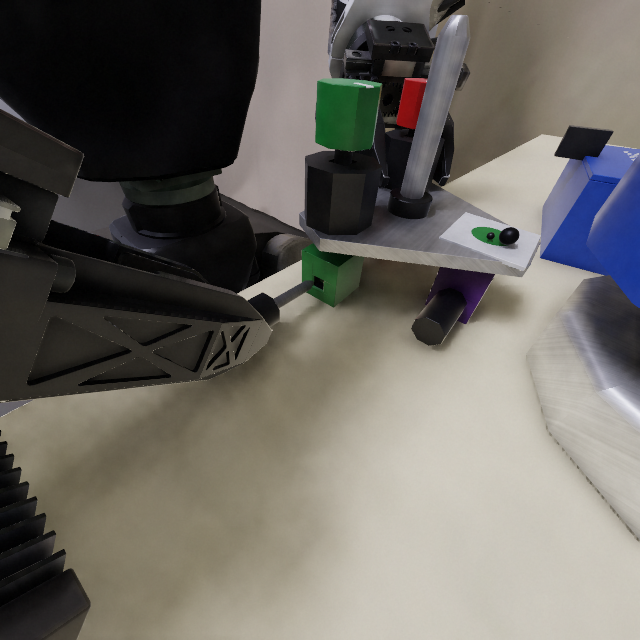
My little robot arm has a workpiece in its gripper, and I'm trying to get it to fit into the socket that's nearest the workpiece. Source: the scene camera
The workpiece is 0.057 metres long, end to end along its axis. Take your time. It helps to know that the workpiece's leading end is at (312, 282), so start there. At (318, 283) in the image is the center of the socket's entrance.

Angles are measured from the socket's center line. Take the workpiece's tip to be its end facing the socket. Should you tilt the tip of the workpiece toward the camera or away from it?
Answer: toward

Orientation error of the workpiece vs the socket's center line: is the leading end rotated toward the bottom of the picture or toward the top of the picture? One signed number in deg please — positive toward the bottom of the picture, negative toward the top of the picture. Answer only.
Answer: 3

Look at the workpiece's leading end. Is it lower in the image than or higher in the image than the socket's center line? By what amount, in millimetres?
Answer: 2.1 mm higher
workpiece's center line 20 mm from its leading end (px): (284, 299)
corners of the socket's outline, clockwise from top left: (313, 275), (323, 280), (322, 291), (313, 286)
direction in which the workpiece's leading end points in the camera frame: [0.63, -0.46, 0.62]
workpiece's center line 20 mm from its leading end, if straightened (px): (284, 301)
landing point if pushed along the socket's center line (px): (317, 279)
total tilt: 4 deg
